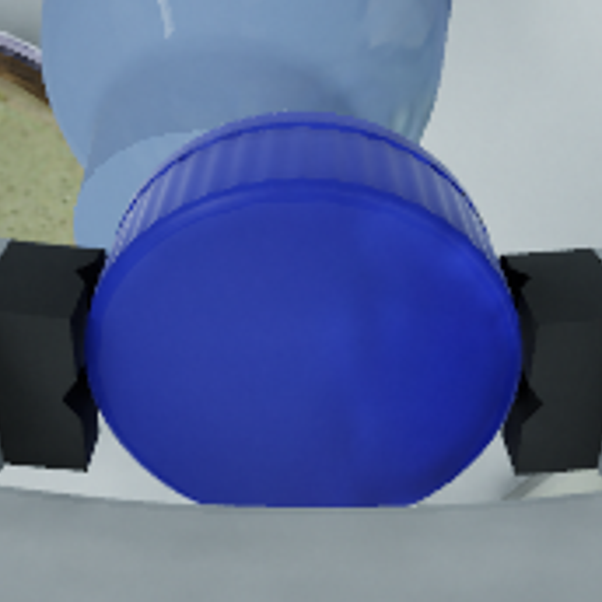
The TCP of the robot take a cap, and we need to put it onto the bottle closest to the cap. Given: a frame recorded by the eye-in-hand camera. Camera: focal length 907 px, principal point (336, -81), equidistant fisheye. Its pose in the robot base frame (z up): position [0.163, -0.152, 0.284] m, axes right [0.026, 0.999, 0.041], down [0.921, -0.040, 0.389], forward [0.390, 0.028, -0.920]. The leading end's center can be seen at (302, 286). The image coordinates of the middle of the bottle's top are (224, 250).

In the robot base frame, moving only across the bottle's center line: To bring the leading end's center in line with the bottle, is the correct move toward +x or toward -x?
+x
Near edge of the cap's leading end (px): (313, 108)
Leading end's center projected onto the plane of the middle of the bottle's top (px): (301, 240)
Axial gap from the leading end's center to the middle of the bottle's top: 7.4 mm
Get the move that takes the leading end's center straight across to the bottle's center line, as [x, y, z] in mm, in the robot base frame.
[1.2, -8.8, 0.0]
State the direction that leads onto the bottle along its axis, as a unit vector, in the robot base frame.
[0.00, 0.00, -1.00]
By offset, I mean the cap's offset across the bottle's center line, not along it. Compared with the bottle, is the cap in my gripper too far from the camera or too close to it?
It's too close to the camera.
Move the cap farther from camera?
Yes
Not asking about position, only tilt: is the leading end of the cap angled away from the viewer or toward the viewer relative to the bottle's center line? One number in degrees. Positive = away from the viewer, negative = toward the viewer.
17
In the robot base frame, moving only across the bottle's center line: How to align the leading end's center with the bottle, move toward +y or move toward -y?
-y
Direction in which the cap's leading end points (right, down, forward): [-0.03, -0.10, 0.99]
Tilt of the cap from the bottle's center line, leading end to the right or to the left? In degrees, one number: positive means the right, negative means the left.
2
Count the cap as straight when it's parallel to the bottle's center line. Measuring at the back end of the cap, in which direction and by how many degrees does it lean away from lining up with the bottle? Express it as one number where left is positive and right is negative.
+2°
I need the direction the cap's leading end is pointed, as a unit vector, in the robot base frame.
[0.30, 0.00, -0.96]
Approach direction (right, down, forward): [-0.04, -0.39, 0.92]
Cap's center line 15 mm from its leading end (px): (301, 363)
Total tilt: 17°
